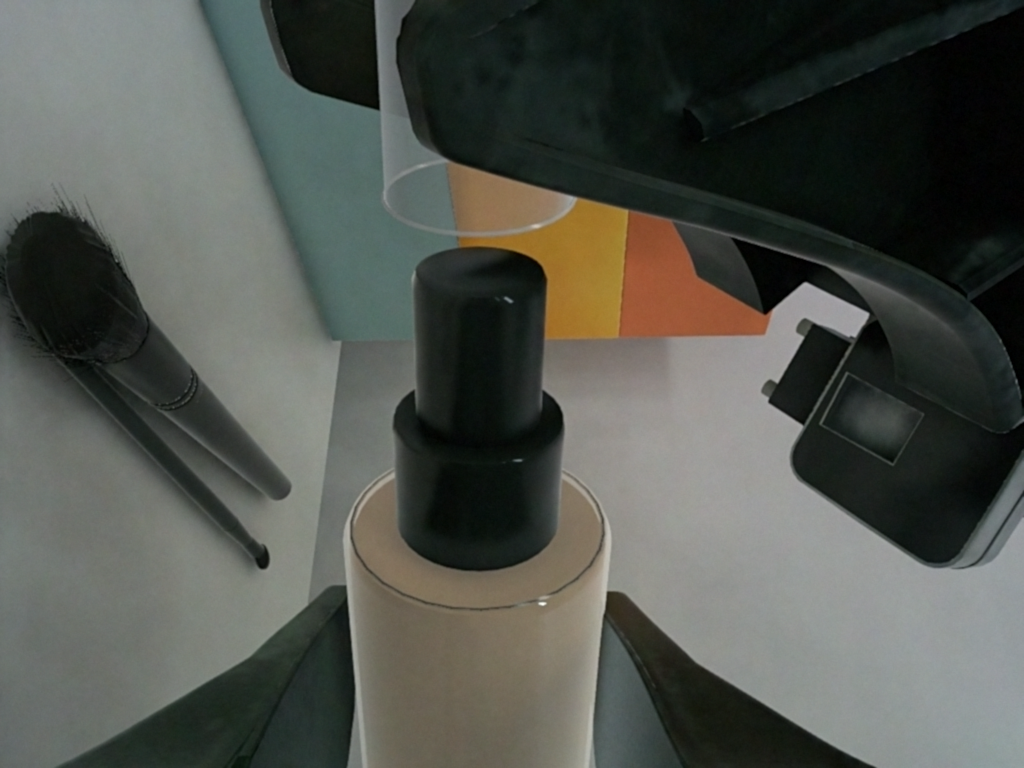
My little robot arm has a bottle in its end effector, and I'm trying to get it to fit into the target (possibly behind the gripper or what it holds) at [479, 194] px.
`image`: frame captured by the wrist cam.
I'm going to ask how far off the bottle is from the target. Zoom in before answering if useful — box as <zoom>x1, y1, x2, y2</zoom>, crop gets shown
<zoom>170, 110, 740, 680</zoom>
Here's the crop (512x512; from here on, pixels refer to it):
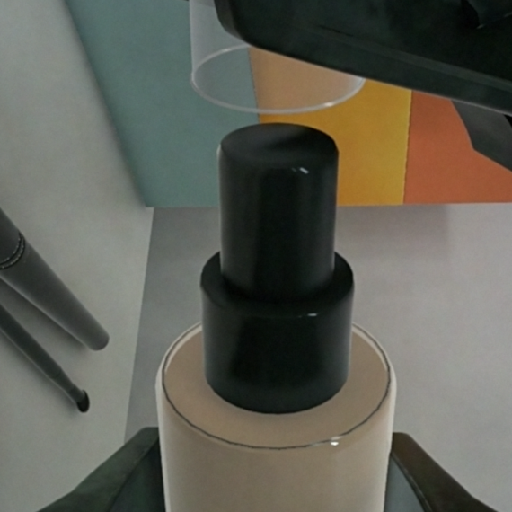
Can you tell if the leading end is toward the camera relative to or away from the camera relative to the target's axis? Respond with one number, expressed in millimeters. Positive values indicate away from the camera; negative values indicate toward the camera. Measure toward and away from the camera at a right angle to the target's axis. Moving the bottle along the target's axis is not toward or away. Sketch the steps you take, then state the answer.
Leading end at (278, 141), target at (277, 76)
Gap along the axis ≈ 7.9 mm
Pushed straight in, it lands at (277, 85)
Its miss has a component of 9.2 px toward the camera
Scale that way ≈ 3.17 px/mm
Offset = 9.2 / 3.17 = 2.9 mm
Final answer: -2.9
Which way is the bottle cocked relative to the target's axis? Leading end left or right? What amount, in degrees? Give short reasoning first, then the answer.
Leading end at (278, 141)
50 mm back along its center line: (276, 426)
If it were straight, that would be at (282, 409)
The difference has a component of 6.1 px left
At about 6.09 px/mm, that's 6.1 / 6.09 = 1.0 mm
Its back end leans asin(1.0 / 50) = 1° that way, so its leading end points right
Final answer: right, 1 deg
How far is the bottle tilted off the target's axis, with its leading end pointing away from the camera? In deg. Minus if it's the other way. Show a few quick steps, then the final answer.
Leading end at (278, 141)
50 mm back along its center line: (276, 426)
If it were straight, that would be at (282, 409)
The difference has a component of 17.9 px toward the camera
At about 4.5 px/mm, that's 17.9 / 4.5 = 4.0 mm
Its back end leans asin(4.0 / 50) = 5° that way, so its leading end points away from the camera
Final answer: +5
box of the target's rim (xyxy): [194, 46, 361, 111]
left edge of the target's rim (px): (194, 76)
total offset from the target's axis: 2.9 mm
